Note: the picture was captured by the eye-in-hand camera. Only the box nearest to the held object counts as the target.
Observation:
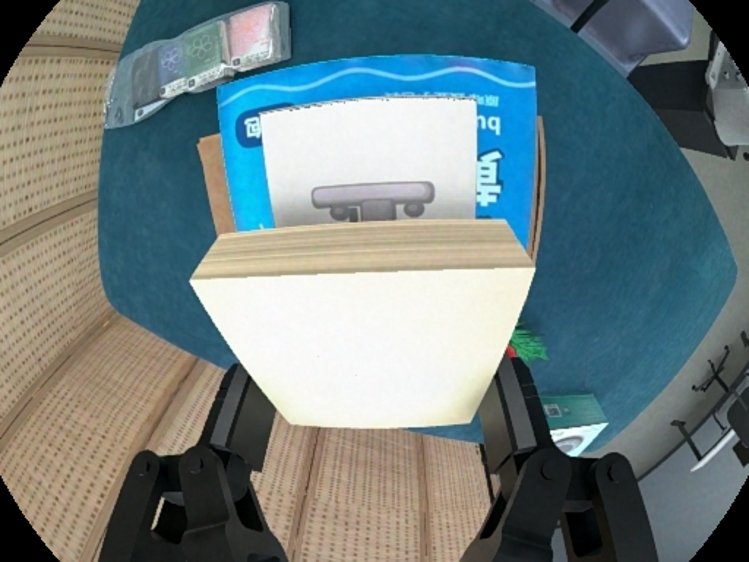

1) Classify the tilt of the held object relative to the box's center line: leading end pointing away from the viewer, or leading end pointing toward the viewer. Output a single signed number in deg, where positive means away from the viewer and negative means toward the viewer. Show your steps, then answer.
If it were straight, the held object would be seen about 37° from end-on
It's seen about 50° from end-on
Its rear end leans 50 - 37 = 13° away from the viewer, so its leading end points toward the viewer
Final answer: -13

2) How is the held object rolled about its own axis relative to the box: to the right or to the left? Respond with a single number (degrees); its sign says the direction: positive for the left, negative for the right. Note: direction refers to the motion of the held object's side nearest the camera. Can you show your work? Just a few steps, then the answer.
Across its leading end, its midline runs from (264, 330) to (482, 323)
Matched to the box, that would run from (263, 328) to (482, 325)
So it's rolled about 1° to the left
Final answer: +1

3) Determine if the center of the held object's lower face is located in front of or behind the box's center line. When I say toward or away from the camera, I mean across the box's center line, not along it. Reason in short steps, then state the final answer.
Leading end at (369, 329), box at (375, 266)
Gap along the axis ≈ 17.9 mm
Pushed straight on, it lands at (372, 299)
Its miss has a component of 33.1 px away from the viewer
Scale that way ≈ 2.55 px/mm
Offset = 33.1 / 2.55 = 13.0 mm
Final answer: Behind

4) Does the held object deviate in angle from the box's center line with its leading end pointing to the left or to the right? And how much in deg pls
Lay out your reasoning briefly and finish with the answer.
Leading end at (369, 329)
10 mm back along its center line: (367, 356)
If it were straight, that would be at (367, 350)
The difference has a component of 1.1 px to the right
At about 3.56 px/mm, that's 1.1 / 3.56 = 0.3 mm
Its rear end leans asin(0.3 / 10) = 2° that way, so its leading end points to the left
Final answer: 2 degrees left

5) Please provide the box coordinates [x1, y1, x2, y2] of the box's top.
[257, 96, 478, 380]

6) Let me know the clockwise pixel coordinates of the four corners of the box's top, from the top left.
(257, 112), (478, 96), (458, 377), (308, 380)

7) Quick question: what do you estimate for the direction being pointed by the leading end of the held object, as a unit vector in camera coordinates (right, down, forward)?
[0.03, -0.65, 0.76]

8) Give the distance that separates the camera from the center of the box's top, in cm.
9.8 cm

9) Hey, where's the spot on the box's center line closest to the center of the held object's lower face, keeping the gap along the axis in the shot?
(373, 292)

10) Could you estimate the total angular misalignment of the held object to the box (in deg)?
14
